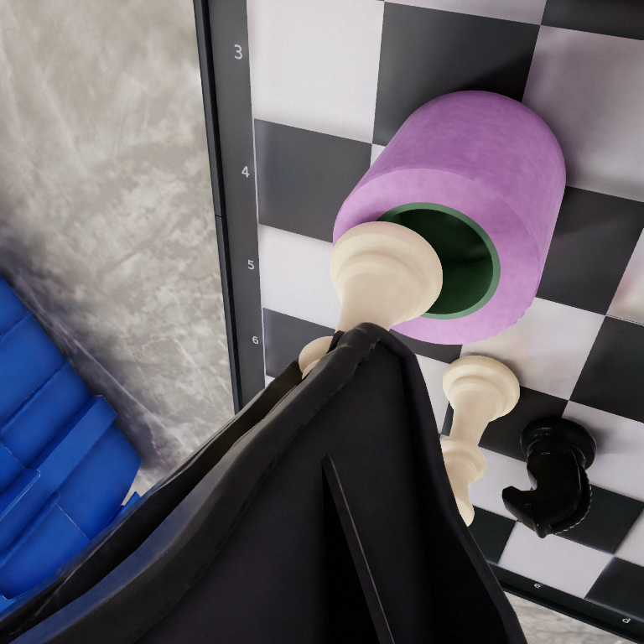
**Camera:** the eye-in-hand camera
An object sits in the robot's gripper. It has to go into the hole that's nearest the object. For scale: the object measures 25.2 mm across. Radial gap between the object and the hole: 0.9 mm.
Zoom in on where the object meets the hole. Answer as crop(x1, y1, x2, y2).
crop(260, 60, 640, 440)
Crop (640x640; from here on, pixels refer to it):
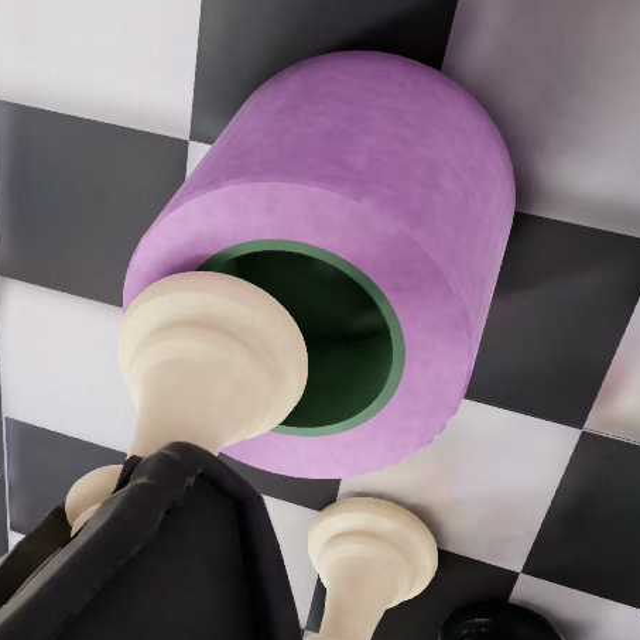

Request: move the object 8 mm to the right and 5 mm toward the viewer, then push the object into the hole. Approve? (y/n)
No. Tilt the object's back end 4 degrees to the left, pivoting on its leading end. Then make that move, and slide it straight in.
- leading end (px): [215, 348]
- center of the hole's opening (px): [286, 343]
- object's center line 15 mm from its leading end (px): [183, 422]
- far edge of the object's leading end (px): [184, 409]
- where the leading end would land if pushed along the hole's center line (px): [219, 341]
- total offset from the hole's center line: 9 mm
